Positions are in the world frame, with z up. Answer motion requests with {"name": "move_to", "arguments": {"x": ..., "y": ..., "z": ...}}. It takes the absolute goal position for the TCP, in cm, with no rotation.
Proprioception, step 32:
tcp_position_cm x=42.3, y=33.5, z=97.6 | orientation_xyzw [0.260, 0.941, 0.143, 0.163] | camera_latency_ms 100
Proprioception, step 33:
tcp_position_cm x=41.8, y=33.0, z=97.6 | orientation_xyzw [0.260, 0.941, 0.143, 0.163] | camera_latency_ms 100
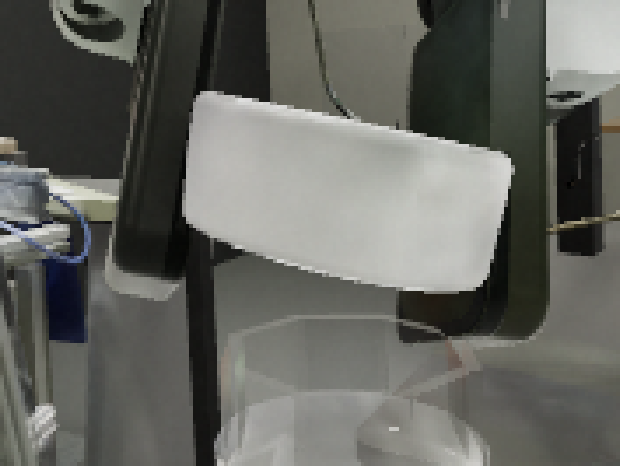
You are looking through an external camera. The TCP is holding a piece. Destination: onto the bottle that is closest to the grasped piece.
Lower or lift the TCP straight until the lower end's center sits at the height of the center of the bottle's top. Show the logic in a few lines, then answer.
Now at x=41.8, y=33.0, z=97.6
Move by x=0.0, y=0.0, z=-1.0
x: 41.8 + 0.0 = 41.8
y: 33.0 + 0.0 = 33.0
z: 97.6 - 1.0 = 96.6
Answer: {"name": "move_to", "arguments": {"x": 41.8, "y": 33.0, "z": 96.6}}
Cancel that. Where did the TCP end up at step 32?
x=42.3, y=33.5, z=97.6
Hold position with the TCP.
{"name": "move_to", "arguments": {"x": 41.8, "y": 33.0, "z": 97.6}}
